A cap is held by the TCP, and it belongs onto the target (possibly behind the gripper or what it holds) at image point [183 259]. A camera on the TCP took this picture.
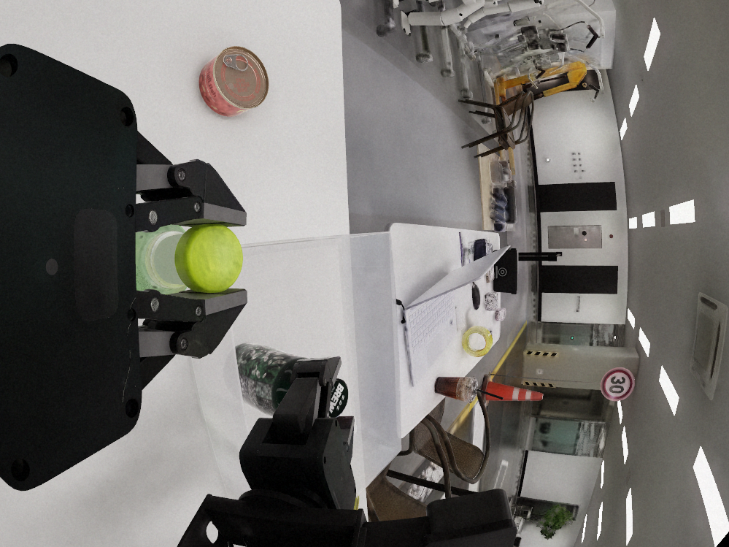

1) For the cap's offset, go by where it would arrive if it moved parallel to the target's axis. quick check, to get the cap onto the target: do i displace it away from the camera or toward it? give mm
away from the camera, 1.9 mm
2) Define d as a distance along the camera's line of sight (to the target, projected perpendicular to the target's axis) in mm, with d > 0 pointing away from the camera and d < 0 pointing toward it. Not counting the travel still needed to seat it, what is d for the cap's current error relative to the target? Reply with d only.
-1.9
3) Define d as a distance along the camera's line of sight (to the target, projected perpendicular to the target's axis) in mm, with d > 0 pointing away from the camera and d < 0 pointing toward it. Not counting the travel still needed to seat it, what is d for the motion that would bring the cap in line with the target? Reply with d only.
1.9
